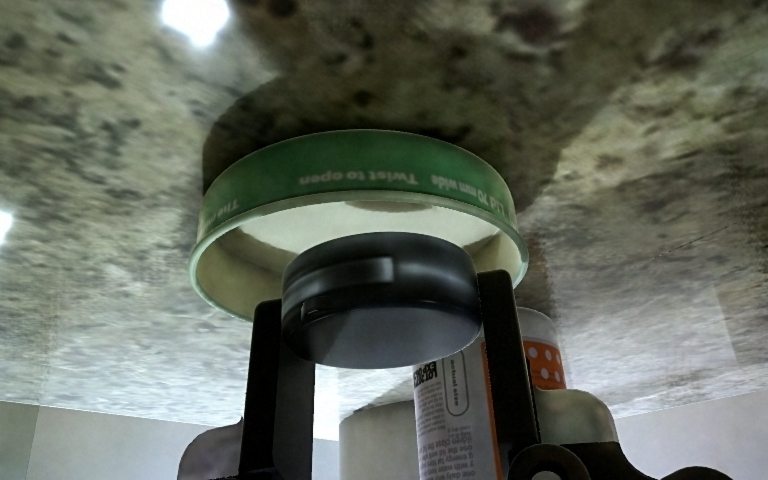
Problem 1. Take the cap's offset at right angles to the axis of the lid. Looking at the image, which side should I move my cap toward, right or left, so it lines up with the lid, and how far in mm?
Left, 4 mm
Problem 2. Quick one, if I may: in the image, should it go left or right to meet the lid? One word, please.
left
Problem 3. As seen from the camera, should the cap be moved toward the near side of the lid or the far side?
far
